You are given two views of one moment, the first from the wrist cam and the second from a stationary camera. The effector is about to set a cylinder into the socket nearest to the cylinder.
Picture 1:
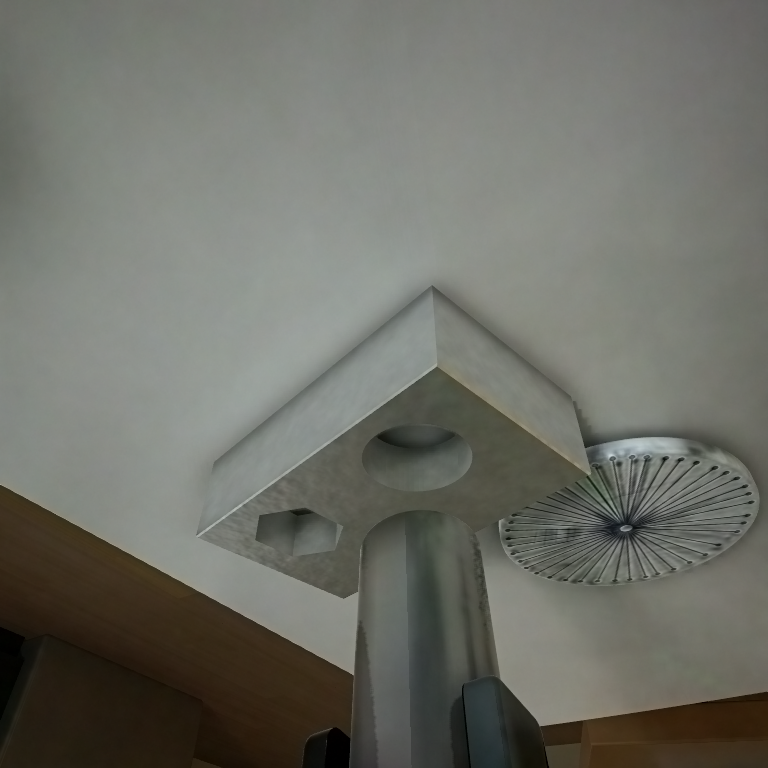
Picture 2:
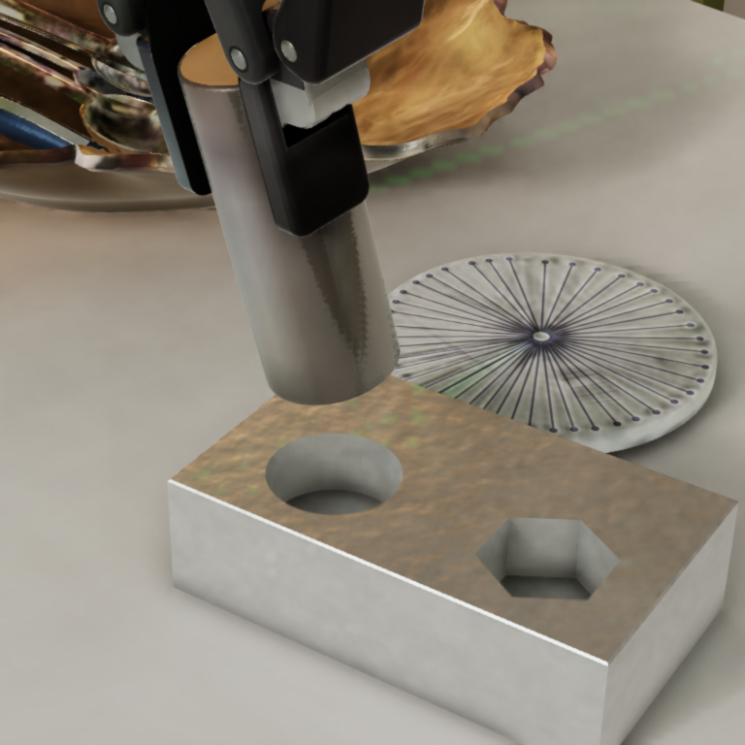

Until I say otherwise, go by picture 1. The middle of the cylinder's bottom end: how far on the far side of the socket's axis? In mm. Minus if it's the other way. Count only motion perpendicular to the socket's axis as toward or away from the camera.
0
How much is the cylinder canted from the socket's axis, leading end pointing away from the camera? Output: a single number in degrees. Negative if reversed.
12.4
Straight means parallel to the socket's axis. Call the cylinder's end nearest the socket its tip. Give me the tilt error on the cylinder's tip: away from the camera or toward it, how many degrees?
Away from the camera, 12.4°
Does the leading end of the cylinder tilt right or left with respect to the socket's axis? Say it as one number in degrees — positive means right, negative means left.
-0.8
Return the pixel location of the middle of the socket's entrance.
[416, 459]
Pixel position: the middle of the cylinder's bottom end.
[420, 551]
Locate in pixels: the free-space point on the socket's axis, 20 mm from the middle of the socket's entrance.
[418, 516]
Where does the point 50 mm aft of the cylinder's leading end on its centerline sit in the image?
[429, 741]
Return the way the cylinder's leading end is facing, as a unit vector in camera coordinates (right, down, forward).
[0.01, -0.55, 0.84]
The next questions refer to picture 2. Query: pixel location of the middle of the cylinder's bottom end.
[333, 364]
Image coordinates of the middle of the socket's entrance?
[334, 472]
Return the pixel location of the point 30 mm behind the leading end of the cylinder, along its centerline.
[305, 257]
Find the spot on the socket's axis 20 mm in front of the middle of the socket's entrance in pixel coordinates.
[334, 404]
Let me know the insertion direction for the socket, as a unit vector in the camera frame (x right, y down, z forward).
[-0.01, 0.84, 0.55]
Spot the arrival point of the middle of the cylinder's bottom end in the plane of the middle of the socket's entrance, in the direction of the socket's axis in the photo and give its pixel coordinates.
[332, 472]
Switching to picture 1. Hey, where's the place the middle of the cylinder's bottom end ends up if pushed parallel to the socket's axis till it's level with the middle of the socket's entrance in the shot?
[417, 458]
